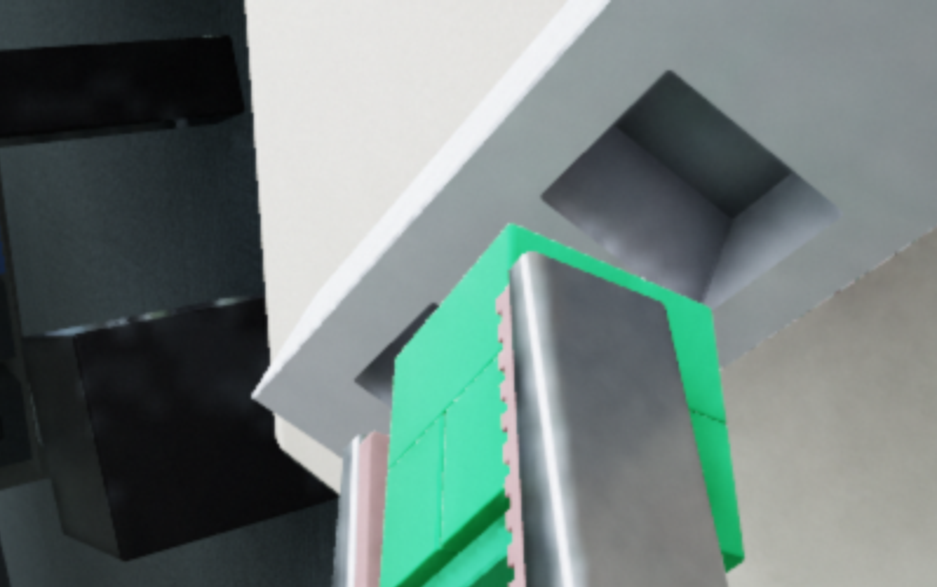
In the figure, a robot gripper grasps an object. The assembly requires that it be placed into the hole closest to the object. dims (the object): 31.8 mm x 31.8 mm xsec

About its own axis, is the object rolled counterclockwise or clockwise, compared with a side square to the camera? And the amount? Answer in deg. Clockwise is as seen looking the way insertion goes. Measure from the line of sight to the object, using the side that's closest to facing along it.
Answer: 33 degrees clockwise
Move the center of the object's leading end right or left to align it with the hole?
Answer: Right
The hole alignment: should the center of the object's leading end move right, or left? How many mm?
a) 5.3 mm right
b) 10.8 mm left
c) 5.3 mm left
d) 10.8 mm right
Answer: d
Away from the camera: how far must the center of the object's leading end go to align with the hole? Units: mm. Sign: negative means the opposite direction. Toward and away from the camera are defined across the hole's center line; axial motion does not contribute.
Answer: -5.5
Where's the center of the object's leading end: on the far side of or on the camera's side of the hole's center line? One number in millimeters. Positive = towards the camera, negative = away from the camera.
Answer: -5.5
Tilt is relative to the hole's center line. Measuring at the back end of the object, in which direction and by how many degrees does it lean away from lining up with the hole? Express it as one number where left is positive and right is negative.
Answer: -19°
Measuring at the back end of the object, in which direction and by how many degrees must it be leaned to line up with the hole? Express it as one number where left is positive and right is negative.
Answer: +19°
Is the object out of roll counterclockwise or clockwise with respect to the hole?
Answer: Counterclockwise
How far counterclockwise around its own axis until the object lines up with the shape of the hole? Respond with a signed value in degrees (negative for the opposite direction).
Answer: -2
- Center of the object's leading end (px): [549, 334]
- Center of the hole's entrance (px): [684, 205]
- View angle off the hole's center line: 40 degrees
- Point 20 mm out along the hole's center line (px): [650, 294]
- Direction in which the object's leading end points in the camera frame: [0.00, -0.79, 0.62]
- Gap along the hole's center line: 29.1 mm
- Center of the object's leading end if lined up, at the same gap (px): [633, 339]
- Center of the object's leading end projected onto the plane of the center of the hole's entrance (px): [607, 204]
